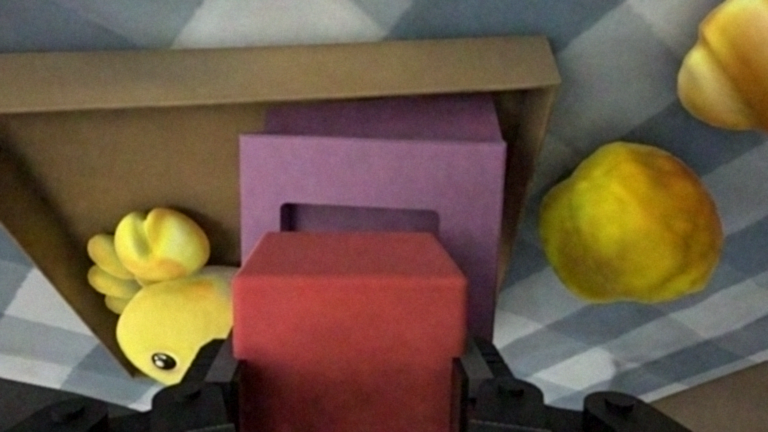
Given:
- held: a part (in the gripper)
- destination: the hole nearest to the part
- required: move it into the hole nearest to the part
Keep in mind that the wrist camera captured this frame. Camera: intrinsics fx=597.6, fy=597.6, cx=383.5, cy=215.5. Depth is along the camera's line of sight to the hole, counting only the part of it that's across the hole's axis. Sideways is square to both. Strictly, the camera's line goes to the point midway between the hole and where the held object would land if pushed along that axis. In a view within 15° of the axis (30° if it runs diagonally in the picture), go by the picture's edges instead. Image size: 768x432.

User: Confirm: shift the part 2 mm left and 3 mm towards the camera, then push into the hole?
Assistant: No. Tilt the part's rear end 10 deg left and 6 deg away from the camera, pivoting on its leading end. Then make that move, and push it straight in.
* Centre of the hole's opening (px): (356, 285)
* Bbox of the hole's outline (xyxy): [279, 201, 440, 367]
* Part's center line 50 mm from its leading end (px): (350, 392)
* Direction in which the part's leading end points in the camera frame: [-0.07, -0.18, 0.98]
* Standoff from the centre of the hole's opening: 16 mm
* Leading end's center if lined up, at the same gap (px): (347, 301)
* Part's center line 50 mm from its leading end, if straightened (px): (303, 394)
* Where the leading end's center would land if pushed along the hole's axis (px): (357, 297)
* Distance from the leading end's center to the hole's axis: 4 mm
